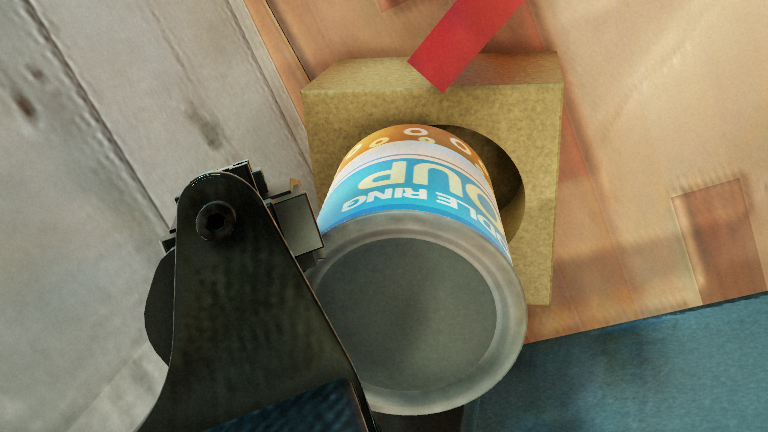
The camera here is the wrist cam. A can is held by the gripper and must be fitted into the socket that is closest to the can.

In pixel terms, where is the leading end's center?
[411, 202]

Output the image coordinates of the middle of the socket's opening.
[443, 200]

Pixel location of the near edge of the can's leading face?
[434, 126]

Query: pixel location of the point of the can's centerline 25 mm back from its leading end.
[409, 230]

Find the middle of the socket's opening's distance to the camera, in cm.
23.5 cm

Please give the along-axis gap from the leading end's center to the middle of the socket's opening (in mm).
10 mm

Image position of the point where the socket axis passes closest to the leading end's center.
[440, 212]

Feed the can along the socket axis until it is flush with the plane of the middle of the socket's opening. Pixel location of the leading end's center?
[415, 191]

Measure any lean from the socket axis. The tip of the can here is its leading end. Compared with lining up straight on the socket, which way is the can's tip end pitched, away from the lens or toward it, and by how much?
Away from the lens, 5°
